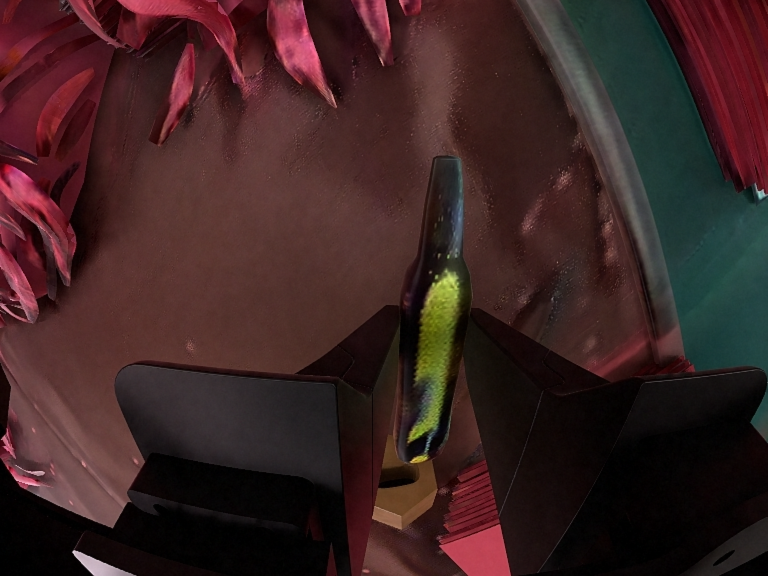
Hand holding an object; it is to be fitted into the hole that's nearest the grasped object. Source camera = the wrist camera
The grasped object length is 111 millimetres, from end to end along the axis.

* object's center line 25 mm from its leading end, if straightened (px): (420, 433)
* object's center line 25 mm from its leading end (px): (423, 418)
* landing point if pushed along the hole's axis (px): (416, 470)
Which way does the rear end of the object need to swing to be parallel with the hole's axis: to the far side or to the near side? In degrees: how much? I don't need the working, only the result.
14° to the near side
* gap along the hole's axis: 16.4 mm
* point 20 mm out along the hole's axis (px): (393, 459)
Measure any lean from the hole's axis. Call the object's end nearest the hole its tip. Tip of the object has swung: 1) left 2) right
1
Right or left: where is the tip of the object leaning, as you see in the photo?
left
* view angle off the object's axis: 33°
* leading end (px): (417, 458)
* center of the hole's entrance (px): (394, 473)
